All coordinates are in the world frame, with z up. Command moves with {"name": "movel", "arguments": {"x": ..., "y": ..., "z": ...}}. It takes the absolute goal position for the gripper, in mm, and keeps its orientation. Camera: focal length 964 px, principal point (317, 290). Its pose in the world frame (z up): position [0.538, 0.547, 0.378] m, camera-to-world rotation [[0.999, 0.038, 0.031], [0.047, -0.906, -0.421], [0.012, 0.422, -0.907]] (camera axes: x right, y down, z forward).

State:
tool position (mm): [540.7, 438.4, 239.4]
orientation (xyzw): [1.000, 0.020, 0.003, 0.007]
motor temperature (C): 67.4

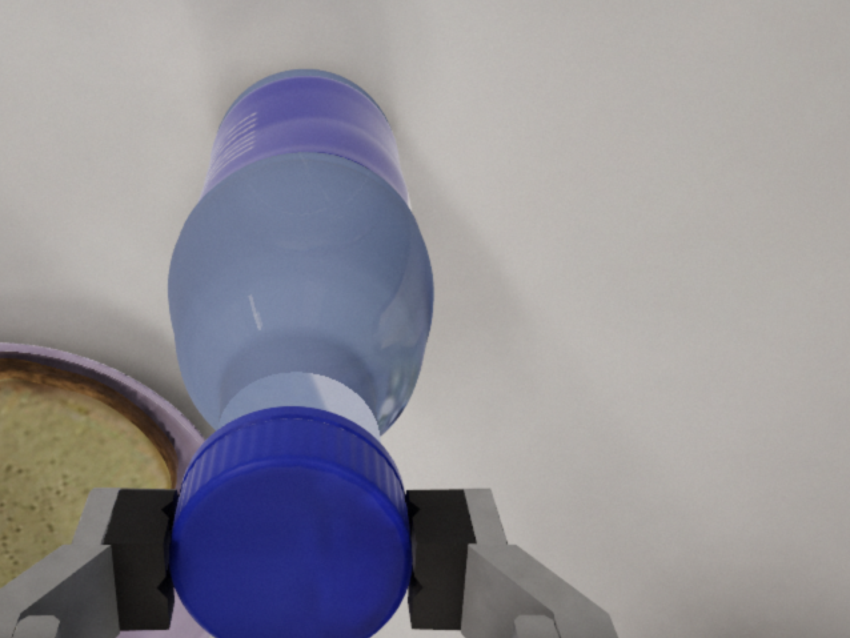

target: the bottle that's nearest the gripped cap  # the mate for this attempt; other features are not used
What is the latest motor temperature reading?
67.4 C

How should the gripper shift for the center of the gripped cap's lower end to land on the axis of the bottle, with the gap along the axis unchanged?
{"name": "movel", "arguments": {"x": 542.1, "y": 431.8, "z": 239.4}}

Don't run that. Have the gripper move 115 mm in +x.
{"name": "movel", "arguments": {"x": 655.7, "y": 438.4, "z": 239.4}}
